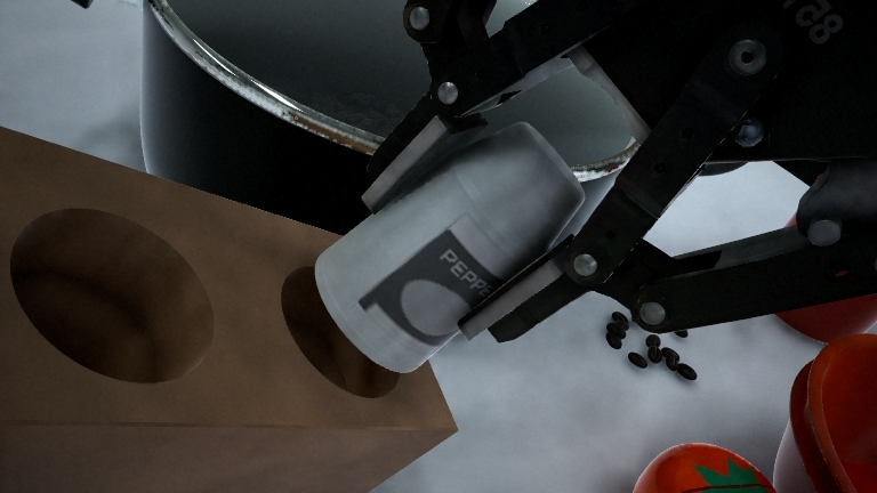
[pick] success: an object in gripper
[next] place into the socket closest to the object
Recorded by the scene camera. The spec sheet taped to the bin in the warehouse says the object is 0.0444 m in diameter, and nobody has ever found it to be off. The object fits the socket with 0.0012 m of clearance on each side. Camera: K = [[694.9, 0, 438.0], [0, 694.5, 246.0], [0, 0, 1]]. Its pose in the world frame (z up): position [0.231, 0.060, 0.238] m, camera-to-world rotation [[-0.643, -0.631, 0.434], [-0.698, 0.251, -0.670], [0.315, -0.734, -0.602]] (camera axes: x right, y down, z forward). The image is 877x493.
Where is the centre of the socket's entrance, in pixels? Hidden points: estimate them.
(344, 329)
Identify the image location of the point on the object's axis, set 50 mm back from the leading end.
(496, 206)
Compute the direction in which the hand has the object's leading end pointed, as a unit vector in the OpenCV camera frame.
[-0.73, 0.61, 0.31]
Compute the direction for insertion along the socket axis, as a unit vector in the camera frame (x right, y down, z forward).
[-0.71, 0.59, 0.38]
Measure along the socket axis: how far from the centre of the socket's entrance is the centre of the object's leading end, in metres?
0.0096 m
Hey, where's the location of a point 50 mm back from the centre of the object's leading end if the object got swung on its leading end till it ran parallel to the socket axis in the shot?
(493, 207)
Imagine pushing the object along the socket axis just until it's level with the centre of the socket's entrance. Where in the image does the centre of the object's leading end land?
(348, 327)
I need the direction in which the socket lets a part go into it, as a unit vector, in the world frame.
[0.25, 0.39, -0.89]
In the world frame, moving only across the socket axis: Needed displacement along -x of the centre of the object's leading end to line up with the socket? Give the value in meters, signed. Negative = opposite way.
+0.0004
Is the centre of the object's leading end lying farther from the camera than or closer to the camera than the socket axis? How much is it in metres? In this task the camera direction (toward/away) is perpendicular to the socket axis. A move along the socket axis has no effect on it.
farther, 0.0026 m
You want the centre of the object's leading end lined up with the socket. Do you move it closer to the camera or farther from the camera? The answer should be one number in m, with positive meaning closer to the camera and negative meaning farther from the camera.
+0.0026
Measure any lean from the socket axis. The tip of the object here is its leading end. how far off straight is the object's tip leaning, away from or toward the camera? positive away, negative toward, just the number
-5°
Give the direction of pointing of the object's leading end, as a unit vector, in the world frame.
[0.22, 0.46, -0.86]
